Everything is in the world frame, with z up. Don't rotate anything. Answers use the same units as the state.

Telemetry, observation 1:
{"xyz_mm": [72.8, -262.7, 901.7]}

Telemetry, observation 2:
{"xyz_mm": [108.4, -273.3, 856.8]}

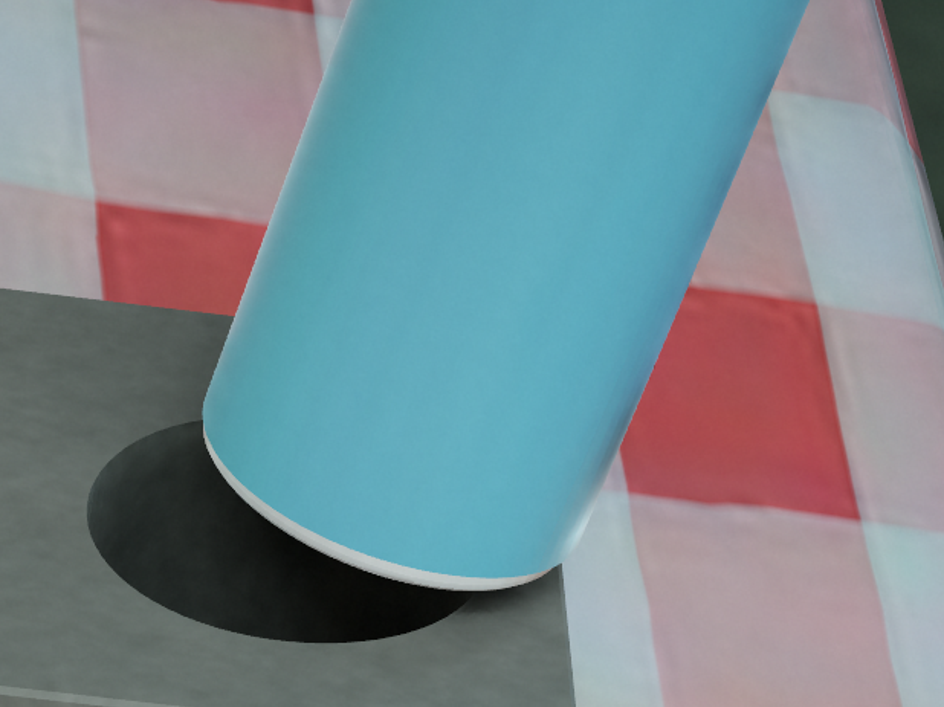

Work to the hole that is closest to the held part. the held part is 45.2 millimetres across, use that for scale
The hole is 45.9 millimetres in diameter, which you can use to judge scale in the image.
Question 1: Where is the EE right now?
[108.4, -273.3, 856.8]
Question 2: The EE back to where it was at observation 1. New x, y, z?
[72.8, -262.7, 901.7]
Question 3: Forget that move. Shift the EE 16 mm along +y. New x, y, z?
[108.4, -257.3, 856.8]
